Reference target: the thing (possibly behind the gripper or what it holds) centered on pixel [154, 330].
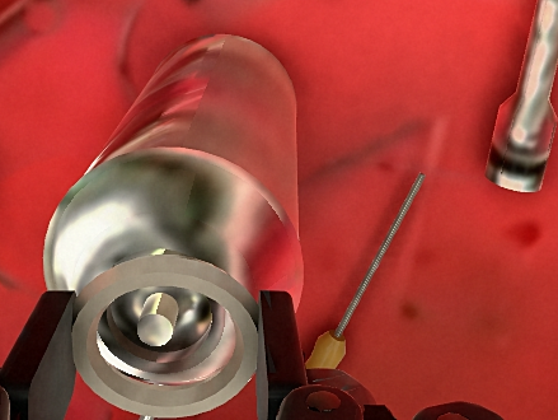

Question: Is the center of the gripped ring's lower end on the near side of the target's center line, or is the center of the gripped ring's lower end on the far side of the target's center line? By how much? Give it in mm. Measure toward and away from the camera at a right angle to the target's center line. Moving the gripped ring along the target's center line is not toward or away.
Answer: 5 mm to the near side

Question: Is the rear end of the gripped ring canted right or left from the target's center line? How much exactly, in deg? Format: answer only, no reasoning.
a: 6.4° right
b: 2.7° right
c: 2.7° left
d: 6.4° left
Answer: a

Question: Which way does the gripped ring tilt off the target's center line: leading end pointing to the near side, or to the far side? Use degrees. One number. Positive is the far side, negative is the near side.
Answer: -8.6

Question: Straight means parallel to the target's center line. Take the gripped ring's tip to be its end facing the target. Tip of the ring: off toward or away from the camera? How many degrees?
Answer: Toward, 8.6°

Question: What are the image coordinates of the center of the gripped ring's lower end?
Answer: [167, 328]

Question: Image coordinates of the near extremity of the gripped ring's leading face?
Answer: [191, 253]

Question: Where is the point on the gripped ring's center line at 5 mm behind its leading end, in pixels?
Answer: [165, 346]

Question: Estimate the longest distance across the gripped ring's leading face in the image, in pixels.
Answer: 191

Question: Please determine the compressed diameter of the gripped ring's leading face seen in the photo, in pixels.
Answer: 148

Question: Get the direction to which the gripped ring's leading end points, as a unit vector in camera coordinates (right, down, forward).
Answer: [-0.02, -0.39, 0.92]

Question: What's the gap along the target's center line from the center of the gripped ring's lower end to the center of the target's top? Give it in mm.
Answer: 6 mm

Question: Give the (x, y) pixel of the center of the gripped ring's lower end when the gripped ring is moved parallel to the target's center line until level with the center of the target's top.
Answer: [172, 312]
